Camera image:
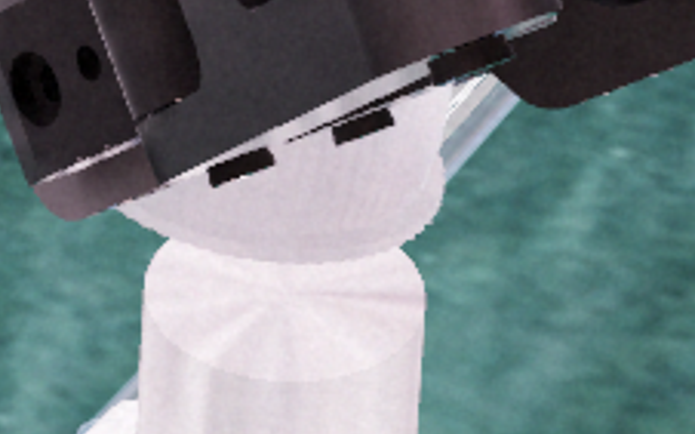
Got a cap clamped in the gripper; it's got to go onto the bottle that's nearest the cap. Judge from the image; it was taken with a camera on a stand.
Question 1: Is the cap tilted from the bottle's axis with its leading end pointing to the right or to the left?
left
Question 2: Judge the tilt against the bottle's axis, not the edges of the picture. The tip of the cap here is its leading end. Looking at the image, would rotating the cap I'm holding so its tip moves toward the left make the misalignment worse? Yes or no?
Yes
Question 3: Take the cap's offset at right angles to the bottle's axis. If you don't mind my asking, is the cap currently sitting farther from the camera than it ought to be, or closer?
farther
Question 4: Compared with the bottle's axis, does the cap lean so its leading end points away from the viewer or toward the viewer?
toward
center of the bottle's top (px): x=285, y=289
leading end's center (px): x=255, y=158
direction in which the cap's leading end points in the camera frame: [-0.18, 0.81, 0.56]
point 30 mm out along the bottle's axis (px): x=298, y=15
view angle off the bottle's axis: 52°
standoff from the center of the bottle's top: 11.6 mm
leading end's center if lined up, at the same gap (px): x=290, y=187
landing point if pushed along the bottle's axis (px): x=251, y=260
